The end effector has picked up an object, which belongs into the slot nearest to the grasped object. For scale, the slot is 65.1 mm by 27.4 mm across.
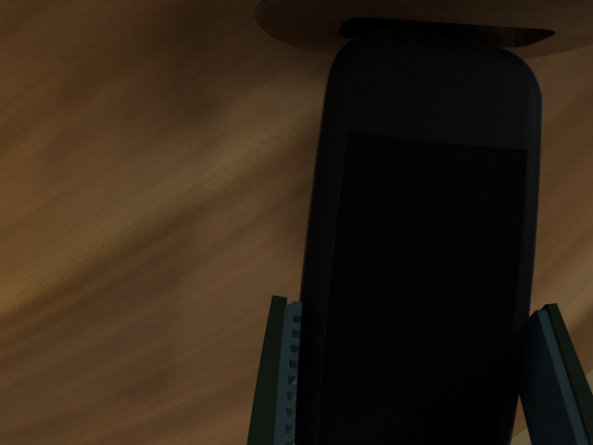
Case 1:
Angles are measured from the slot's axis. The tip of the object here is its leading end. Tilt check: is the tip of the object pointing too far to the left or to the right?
right
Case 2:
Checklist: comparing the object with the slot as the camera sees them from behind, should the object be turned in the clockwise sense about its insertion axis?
Yes
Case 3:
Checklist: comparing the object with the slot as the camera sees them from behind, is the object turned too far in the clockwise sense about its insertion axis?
No
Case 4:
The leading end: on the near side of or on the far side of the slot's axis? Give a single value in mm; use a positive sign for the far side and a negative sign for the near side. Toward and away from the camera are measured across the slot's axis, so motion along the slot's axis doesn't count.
-0.6
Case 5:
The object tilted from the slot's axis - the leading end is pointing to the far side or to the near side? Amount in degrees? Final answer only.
Far side, 7°
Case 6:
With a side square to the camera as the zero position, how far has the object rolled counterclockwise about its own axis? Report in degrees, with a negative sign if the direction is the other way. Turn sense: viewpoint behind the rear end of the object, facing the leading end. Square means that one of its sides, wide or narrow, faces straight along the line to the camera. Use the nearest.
-14
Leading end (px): (438, 45)
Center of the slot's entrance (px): (448, 35)
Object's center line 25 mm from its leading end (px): (431, 128)
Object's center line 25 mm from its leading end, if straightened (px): (439, 129)
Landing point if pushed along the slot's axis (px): (438, 34)
